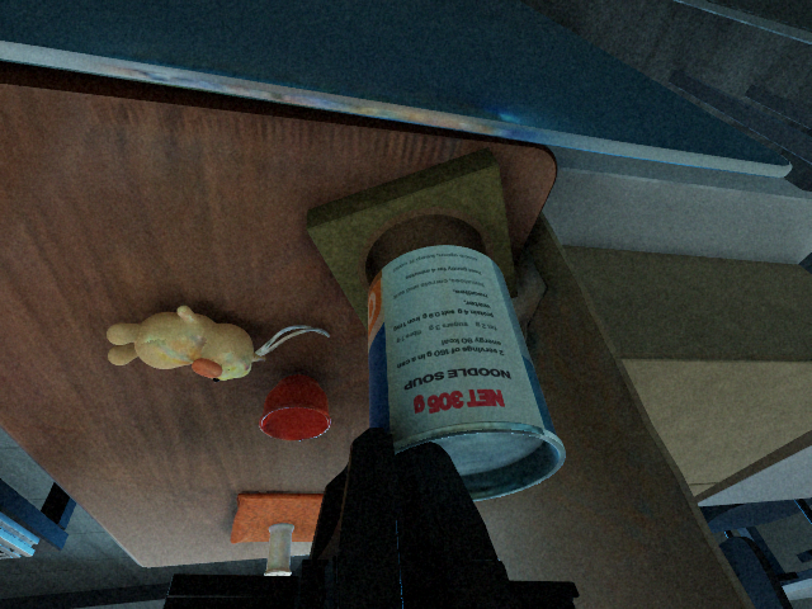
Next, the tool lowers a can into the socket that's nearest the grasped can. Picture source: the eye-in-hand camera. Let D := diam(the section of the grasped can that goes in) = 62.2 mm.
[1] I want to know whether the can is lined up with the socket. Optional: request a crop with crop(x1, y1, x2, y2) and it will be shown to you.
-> crop(160, 60, 640, 540)
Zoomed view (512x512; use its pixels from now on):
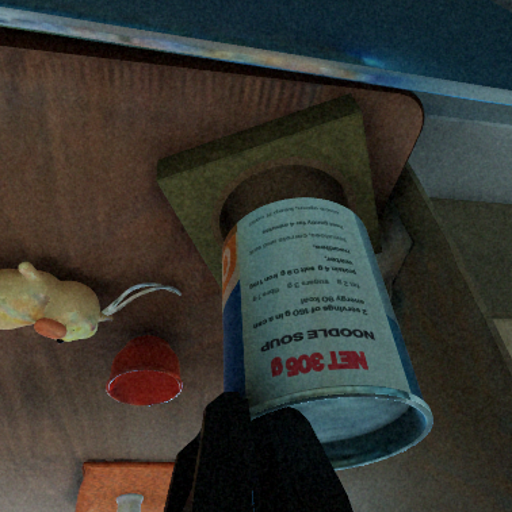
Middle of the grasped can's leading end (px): [295, 253]
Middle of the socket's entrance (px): [284, 220]
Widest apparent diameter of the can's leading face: 147 px
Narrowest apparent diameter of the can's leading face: 99 px
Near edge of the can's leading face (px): [281, 199]
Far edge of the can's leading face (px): [305, 296]
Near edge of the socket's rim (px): [271, 167]
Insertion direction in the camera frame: [-0.12, -0.71, 0.70]
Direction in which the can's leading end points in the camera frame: [-0.07, -0.74, 0.67]
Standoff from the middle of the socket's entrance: 28.6 mm
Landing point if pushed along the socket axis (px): [284, 211]
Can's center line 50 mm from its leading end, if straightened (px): [320, 353]
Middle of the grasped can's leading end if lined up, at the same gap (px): [295, 262]

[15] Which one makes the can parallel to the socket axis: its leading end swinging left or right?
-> Left

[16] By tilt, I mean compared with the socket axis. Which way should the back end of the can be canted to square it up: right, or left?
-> It should be canted right.

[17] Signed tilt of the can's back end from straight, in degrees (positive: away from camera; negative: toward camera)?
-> +2°

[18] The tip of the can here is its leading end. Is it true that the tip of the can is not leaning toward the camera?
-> No

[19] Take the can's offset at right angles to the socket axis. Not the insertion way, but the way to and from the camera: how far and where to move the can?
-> 5.7 mm farther from the camera
